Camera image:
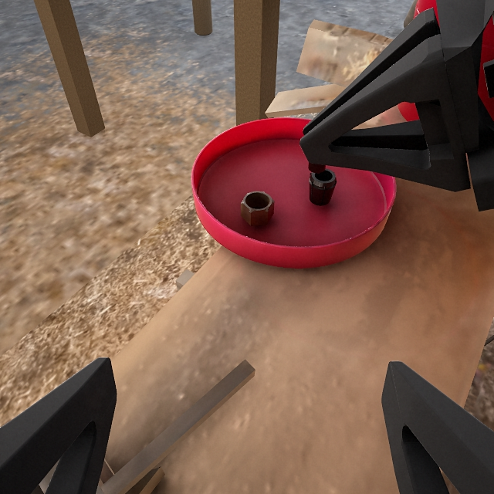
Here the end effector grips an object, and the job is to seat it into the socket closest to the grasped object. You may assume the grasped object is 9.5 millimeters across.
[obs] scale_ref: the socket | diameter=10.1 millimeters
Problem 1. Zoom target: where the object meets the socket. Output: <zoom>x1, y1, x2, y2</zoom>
<zoom>260, 130, 360, 230</zoom>
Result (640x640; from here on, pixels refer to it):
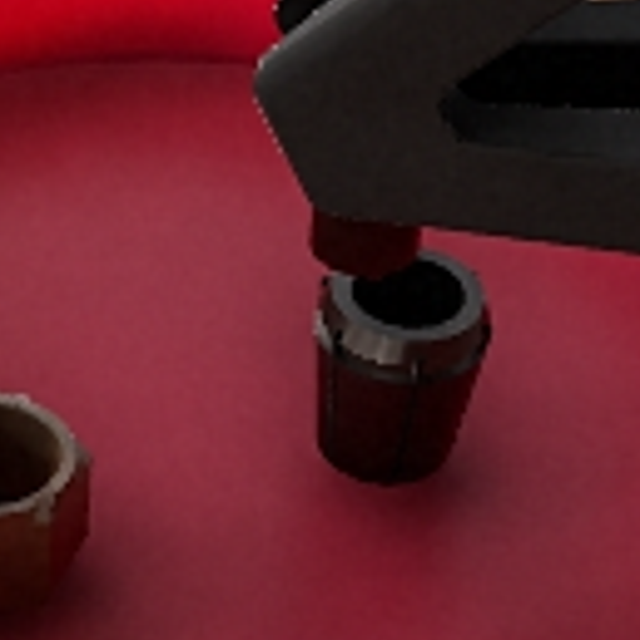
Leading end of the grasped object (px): (364, 246)
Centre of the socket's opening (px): (408, 292)
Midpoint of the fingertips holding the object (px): (293, 102)
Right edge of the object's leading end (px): (420, 251)
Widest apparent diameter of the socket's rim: 115 px
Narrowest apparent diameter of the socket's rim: 71 px
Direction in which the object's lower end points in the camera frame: [0.06, 0.68, 0.73]
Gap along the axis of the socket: 6.3 mm
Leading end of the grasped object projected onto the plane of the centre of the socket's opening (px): (355, 302)
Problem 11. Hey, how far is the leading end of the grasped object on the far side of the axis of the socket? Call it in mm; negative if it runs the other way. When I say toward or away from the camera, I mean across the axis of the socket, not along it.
-2.5
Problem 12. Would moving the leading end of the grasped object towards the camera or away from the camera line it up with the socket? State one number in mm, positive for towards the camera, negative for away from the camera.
-2.5
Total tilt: 3.5°
